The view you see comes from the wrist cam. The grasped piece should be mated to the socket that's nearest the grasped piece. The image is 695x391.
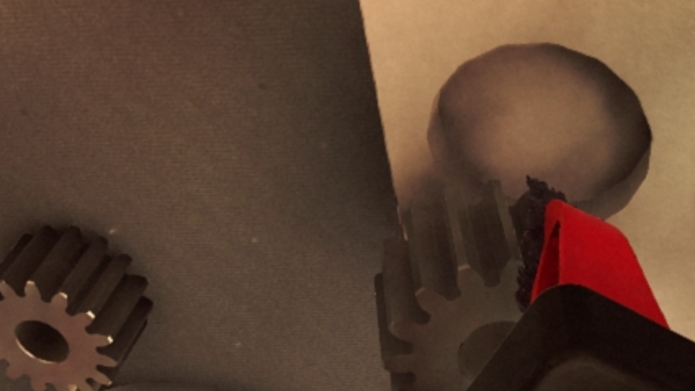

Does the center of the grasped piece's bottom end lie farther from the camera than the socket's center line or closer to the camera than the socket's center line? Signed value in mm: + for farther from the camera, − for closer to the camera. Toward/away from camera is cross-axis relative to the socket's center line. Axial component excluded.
19.8
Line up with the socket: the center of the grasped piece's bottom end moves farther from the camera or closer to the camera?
Closer
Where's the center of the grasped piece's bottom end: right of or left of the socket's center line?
Left
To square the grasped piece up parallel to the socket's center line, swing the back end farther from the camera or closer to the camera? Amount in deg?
Farther, 5 degrees
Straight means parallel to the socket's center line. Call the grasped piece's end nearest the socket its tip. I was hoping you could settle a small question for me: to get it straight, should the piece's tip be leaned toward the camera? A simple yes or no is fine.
Yes
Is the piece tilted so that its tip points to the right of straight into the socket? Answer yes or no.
no
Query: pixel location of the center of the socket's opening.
x=537, y=144
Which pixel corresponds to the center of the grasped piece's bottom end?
x=482, y=270
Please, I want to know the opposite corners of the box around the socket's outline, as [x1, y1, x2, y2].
[427, 43, 652, 235]
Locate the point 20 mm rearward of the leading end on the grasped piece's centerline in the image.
x=497, y=336
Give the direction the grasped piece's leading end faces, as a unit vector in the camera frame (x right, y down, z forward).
[-0.09, -0.59, 0.80]
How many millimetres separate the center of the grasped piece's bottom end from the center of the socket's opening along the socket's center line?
17.8 mm
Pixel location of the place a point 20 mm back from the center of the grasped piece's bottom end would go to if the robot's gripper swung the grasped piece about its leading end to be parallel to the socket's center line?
x=463, y=338
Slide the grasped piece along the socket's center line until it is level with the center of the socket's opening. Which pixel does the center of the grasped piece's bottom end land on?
x=497, y=218
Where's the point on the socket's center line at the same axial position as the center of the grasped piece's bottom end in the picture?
x=524, y=196
